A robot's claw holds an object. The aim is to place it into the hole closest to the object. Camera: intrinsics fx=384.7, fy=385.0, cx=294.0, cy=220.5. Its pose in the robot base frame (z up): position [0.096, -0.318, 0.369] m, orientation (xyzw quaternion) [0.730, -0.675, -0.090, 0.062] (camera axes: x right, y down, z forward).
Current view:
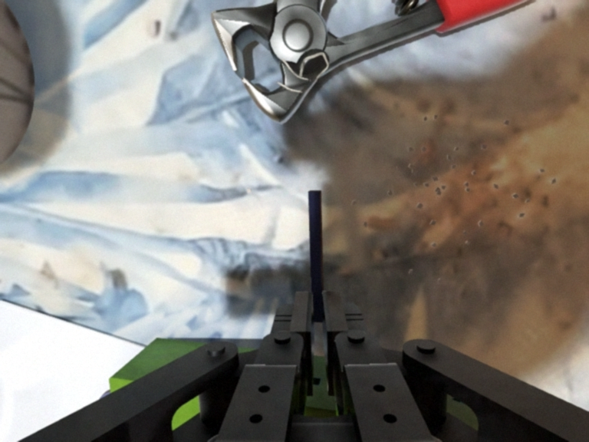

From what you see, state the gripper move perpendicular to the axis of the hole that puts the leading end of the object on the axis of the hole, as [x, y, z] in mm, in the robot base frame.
[-0.2, 2.1, 2.6]
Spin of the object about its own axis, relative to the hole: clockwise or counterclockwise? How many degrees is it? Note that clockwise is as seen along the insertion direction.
Unclear from this view: somewhere between 27° clockwise and 8° counterclockwise. A closer look or another angle would help.
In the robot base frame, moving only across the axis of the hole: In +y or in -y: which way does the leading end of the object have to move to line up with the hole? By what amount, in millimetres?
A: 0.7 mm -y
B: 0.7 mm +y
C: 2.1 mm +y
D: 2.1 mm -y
C
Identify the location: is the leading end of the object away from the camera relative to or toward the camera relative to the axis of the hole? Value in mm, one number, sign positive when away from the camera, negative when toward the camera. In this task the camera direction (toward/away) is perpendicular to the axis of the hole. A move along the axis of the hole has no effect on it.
+2.6
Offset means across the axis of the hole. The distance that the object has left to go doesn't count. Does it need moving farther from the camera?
No.
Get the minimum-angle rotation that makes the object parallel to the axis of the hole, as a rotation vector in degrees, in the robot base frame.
[0, -1, -1]
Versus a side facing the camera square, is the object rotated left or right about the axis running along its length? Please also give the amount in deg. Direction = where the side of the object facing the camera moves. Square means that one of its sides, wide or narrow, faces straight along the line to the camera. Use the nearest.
Unclear from this view: probably between 21° left and 15° right. A closer look or another angle would help.
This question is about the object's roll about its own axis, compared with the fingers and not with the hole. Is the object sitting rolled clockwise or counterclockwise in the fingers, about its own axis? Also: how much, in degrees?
Hard to tell from this view: probably between 15° clockwise and 20° counterclockwise. I'd look again from closer, or from another side.
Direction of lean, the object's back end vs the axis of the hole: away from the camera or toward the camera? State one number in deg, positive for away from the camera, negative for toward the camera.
+1
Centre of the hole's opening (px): (313, 381)
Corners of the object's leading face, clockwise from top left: (313, 318), (324, 318), (322, 323), (311, 322)
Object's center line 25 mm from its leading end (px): (316, 260)
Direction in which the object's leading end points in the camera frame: [0.04, 0.98, 0.20]
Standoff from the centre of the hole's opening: 25.3 mm
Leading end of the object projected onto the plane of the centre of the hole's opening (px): (318, 377)
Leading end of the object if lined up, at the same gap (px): (312, 323)
